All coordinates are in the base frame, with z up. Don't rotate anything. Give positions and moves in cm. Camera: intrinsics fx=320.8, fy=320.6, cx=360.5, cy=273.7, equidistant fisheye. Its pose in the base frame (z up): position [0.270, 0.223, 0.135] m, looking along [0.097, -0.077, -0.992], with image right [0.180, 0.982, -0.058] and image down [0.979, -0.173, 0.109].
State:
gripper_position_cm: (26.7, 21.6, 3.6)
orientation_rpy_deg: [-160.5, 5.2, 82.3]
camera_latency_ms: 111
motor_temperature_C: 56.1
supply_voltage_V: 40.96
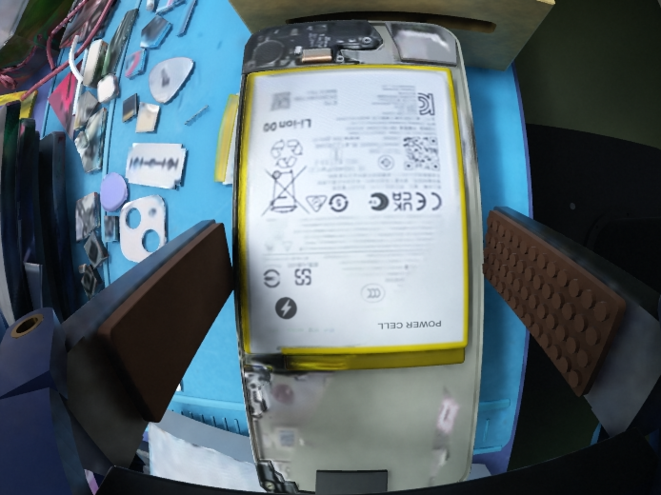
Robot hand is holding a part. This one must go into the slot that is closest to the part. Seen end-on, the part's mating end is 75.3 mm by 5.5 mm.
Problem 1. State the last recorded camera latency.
111 ms
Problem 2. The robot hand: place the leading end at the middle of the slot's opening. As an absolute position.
(26.5, 23.1, 3.3)
